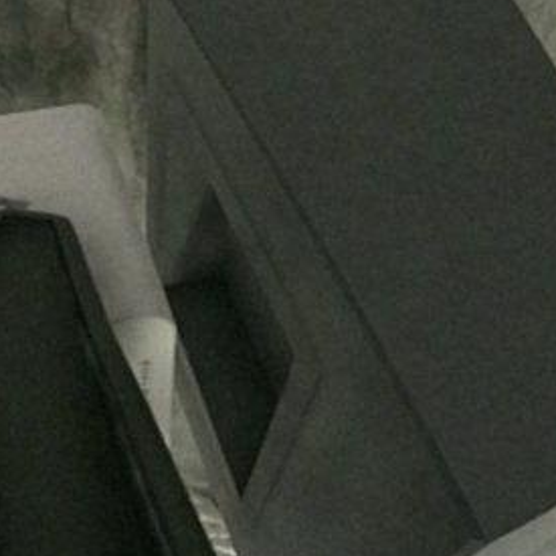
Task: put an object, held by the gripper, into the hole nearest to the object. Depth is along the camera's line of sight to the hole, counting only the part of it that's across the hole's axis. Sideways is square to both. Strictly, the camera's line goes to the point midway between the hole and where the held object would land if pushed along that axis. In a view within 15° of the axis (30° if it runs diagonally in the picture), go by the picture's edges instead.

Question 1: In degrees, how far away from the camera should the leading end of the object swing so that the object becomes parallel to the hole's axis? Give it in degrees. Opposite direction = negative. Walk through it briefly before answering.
If it were straight, the object would be seen about 81° from end-on
It's seen about 82° from end-on
Its back end leans 82 - 81 = 1° farther from the camera, so its leading end points closer to the camera
Answer: 1
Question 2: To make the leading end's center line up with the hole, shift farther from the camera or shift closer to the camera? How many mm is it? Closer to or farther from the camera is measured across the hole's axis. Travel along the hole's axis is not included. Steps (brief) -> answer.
Leading end at (137, 294), hole at (209, 313)
Gap along the axis ≈ 11.8 mm
Pushed straight in, it lands at (192, 282)
Its miss has a component of 9.5 px farther from the camera
Scale that way ≈ 1.2 px/mm
Offset = 9.5 / 1.2 = 7.9 mm
Answer: 7.9 mm closer
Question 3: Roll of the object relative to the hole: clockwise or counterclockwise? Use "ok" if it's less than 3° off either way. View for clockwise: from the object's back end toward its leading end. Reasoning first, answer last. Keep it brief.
Across its leading end, its midline runs from (108, 202) to (173, 411)
Matched to the hole, that would run from (108, 195) to (172, 417)
So it's rolled about 5° counterclockwise
Answer: Counterclockwise
